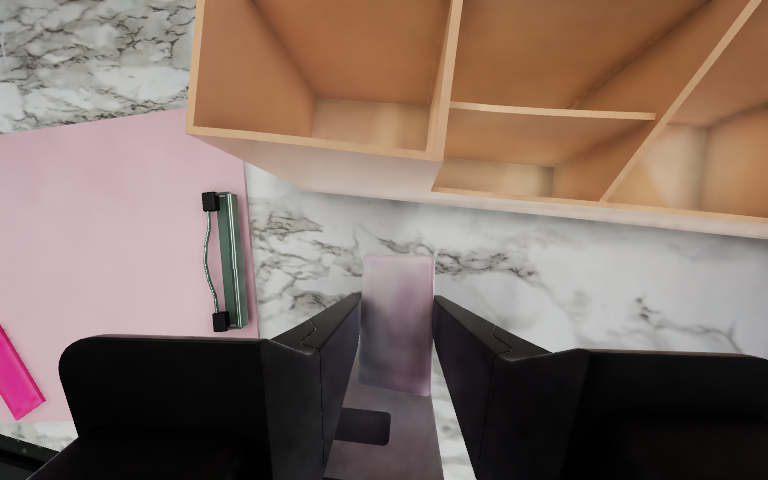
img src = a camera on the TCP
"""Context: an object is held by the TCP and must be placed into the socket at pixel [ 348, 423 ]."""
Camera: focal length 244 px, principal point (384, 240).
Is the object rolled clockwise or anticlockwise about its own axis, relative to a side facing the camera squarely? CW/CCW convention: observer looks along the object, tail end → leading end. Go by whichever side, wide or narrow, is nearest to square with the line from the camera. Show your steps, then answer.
Across its leading end, its midline runs from (362, 378) to (431, 390)
Square to the camera, that would run from (360, 381) to (431, 386)
So it's rolled about 11° clockwise
Final answer: clockwise

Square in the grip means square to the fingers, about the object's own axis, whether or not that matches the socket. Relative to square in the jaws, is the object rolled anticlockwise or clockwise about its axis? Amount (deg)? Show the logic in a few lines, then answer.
Across its leading end, its midline runs from (362, 378) to (431, 390)
Square in the fingers, that would run from (360, 382) to (430, 385)
So it's rolled about 15° clockwise
Final answer: 15 degrees clockwise

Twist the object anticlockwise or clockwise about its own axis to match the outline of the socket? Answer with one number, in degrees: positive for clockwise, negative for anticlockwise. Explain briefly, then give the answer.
Across its leading end, its midline runs from (362, 378) to (431, 390)
Matched to the socket, that would run from (360, 380) to (431, 387)
So it's rolled about 10° clockwise
Final answer: -10

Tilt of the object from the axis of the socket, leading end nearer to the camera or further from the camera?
nearer

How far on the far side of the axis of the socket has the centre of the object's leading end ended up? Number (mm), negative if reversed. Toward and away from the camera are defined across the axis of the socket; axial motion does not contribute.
7.5

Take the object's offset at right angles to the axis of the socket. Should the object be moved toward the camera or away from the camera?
toward the camera

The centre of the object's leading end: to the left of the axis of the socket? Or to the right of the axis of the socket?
right

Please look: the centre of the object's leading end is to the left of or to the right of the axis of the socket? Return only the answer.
right

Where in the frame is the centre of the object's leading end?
(395, 383)

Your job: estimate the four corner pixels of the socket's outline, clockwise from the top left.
(315, 404), (391, 412), (388, 446), (298, 435)

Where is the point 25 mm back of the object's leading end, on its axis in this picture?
(397, 323)

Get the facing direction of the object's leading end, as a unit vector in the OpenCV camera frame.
[-0.04, 1.00, -0.08]

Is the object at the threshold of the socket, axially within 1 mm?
no

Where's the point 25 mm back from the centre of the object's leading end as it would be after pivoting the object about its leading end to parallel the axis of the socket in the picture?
(398, 324)

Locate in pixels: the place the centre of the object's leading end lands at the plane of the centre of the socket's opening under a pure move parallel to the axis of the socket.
(394, 410)

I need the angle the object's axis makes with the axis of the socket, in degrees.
6
